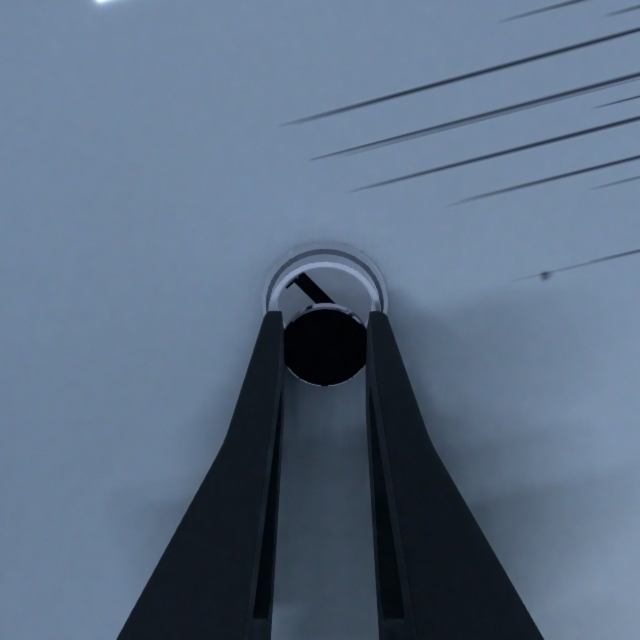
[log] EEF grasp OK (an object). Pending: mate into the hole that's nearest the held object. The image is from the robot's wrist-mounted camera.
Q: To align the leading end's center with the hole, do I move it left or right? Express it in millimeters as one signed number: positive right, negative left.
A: -0.2

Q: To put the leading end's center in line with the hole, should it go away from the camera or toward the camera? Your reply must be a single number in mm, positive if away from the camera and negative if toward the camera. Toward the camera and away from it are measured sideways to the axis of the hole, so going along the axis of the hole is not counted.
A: -5.8

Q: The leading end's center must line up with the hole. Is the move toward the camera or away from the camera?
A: toward

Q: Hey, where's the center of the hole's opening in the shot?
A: (324, 315)

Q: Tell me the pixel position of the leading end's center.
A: (325, 341)

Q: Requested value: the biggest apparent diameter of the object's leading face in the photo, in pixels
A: 88 px

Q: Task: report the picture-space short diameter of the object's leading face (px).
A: 78 px

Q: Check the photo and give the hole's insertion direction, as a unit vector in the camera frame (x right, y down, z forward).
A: [0.01, -0.41, 0.91]

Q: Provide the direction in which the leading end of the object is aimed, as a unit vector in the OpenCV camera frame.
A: [0.00, -0.42, 0.91]

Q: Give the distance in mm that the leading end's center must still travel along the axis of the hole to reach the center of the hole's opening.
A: 2.0 mm

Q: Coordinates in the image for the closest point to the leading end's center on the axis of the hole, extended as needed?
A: (324, 318)

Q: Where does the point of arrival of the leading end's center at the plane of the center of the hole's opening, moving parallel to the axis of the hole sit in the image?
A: (325, 338)

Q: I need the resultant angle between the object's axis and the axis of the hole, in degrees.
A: 0.8°
